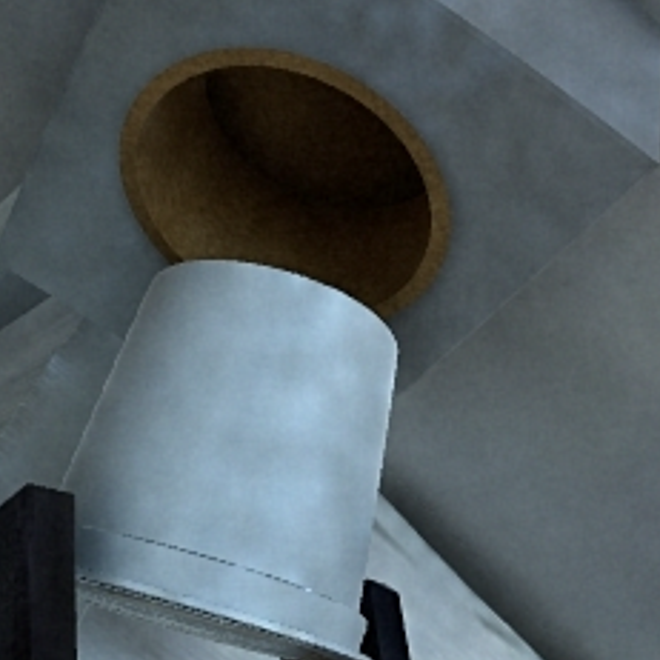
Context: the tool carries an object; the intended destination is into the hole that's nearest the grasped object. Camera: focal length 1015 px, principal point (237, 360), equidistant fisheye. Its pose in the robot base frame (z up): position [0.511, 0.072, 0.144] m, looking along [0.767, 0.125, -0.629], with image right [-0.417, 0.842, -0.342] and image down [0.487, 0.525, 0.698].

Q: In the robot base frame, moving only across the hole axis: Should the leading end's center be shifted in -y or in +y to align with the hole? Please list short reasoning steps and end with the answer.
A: Move right ≈ -6.9 mm, along [-0.15, 0.99, 0.00]
Move away from the camera ≈ -13.9 mm, along [0.99, 0.15, 0.00]
y: -6.9 × 0.99 + -13.9 × 0.15 = -8.9 mm
Answer: -y

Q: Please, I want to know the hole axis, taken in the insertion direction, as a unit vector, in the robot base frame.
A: [0.00, 0.00, -1.00]

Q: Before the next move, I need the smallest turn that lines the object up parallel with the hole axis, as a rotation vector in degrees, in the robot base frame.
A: [12, -18, 0]

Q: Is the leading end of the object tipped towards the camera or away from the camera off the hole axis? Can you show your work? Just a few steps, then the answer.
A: If it were straight, the object would be seen about 48° from end-on
It's seen about 69° from end-on
Its tail end leans 69 - 48 = 21° away from the camera, so its leading end points towards the camera
Answer: Towards

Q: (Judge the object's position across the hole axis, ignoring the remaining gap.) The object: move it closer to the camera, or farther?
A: Closer

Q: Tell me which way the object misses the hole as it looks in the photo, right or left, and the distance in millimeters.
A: Right, 6.9 millimeters

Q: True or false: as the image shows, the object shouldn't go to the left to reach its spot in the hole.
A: False

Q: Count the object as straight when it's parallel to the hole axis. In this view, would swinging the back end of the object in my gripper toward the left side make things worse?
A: No

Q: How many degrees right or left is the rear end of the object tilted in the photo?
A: 9° right.

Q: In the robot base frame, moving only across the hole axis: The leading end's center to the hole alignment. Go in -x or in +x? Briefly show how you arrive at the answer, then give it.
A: Move right ≈ -6.9 mm, along [-0.15, 0.99, 0.00]
Move away from the camera ≈ -13.9 mm, along [0.99, 0.15, 0.00]
x: -6.9 × -0.15 + -13.9 × 0.99 = -12.7 mm
Answer: -x

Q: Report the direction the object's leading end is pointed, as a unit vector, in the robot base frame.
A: [-0.31, -0.21, -0.93]
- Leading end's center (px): (274, 319)
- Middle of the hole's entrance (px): (278, 201)
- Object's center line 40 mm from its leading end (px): (195, 589)
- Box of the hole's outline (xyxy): [136, 65, 430, 316]
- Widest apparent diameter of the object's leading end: 256 px
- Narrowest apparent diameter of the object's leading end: 95 px
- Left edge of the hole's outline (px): (139, 133)
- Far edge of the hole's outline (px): (233, 295)
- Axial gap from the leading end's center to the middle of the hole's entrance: 7.5 mm
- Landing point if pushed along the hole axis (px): (290, 285)
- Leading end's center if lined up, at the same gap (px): (260, 234)
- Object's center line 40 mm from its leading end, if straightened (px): (167, 544)
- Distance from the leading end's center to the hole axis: 15.5 mm
